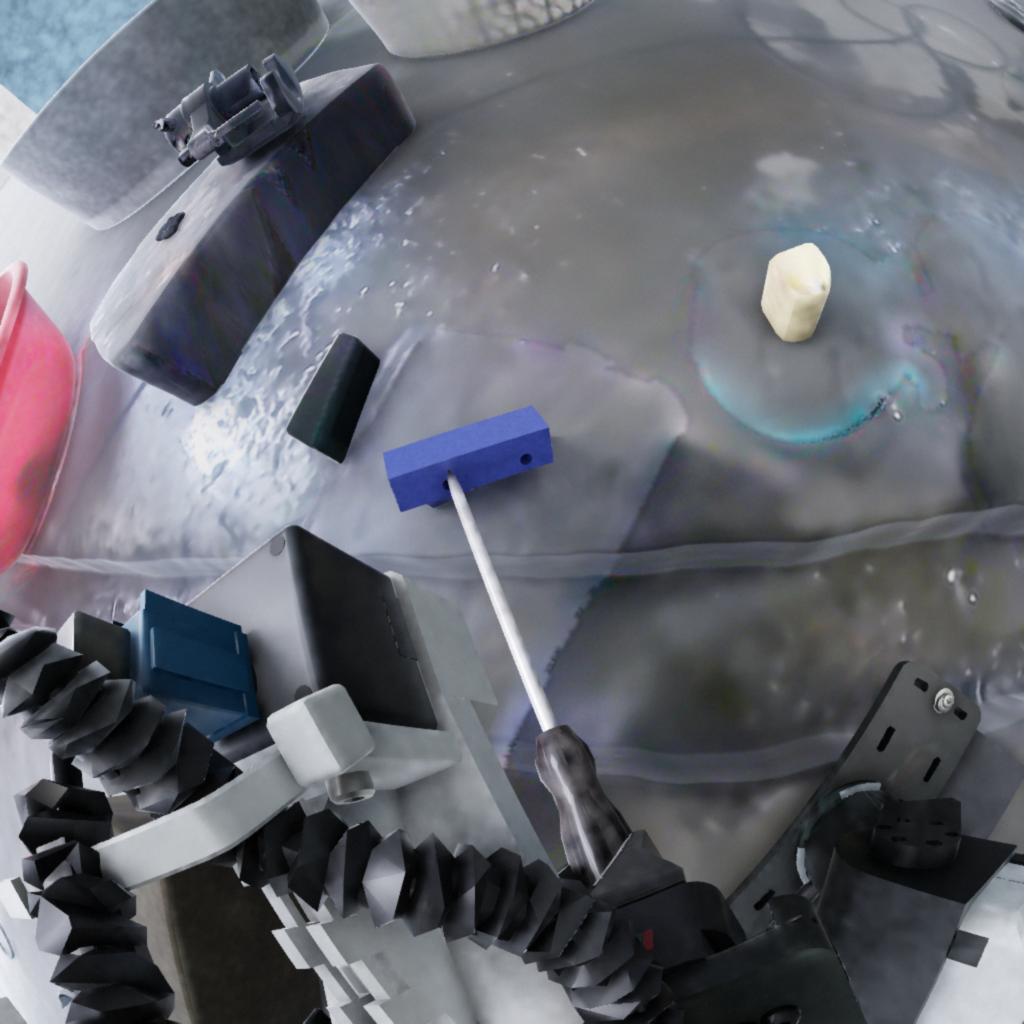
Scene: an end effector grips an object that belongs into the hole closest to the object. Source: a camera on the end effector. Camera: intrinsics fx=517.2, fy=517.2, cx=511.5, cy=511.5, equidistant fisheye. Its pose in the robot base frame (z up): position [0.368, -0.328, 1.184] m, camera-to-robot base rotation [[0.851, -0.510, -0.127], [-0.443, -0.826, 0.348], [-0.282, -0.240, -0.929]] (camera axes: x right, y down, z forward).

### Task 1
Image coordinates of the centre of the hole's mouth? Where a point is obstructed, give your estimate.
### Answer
[448, 484]
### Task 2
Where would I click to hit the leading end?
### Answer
[448, 470]
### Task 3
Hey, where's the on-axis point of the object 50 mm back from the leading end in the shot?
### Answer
[476, 543]
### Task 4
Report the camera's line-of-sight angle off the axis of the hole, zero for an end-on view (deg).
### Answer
35°
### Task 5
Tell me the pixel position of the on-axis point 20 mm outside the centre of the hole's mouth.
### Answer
[457, 507]
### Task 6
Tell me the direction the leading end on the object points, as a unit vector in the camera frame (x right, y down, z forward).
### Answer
[-0.33, -0.69, 0.65]
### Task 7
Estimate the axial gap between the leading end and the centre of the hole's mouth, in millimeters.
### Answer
0.8 mm
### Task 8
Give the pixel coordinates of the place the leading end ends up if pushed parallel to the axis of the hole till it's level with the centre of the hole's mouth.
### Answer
[448, 469]
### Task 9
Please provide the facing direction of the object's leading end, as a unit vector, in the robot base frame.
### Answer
[-0.01, 0.94, -0.34]
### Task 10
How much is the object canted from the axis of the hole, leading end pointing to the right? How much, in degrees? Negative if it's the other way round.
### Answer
0
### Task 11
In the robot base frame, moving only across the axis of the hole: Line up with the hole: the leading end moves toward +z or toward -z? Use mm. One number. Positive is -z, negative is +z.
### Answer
6.6
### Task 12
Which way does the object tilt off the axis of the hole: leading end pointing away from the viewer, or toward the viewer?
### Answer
toward
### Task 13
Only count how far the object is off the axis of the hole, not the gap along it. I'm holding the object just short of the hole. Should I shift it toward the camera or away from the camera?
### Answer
I should shift it away from the camera.
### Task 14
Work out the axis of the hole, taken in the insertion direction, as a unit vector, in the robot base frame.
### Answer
[-0.05, 0.88, -0.48]
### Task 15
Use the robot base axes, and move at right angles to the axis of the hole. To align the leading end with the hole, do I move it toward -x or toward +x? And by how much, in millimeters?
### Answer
-x, 4.7 mm
